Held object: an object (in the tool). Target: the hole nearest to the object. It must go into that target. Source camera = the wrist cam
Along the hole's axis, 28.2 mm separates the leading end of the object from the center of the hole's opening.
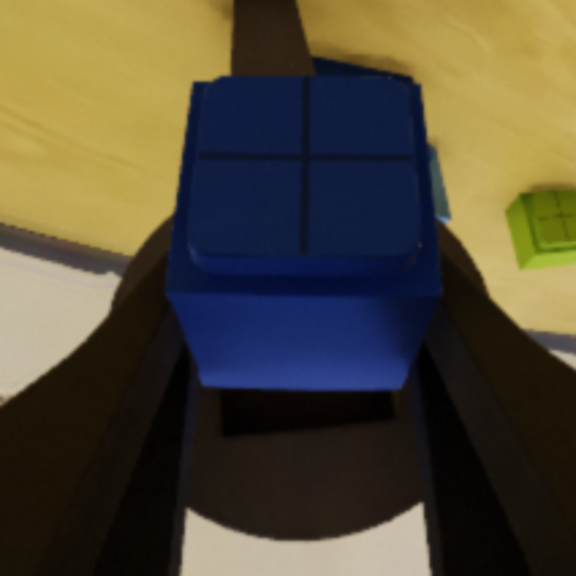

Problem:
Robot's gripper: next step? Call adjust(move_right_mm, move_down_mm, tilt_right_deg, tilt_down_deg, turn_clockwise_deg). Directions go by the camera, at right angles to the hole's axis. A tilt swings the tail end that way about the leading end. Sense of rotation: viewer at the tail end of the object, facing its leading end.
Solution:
adjust(-1.2, -0.1, -1, 5, -7)
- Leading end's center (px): [303, 300]
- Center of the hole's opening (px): [300, 341]
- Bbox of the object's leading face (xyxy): [202, 217, 402, 389]
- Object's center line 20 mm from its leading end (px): [304, 247]
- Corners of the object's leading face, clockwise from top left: [217, 217], [393, 219], [402, 389], [202, 386]
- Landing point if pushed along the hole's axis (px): [306, 342]
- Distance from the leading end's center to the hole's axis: 1.2 mm
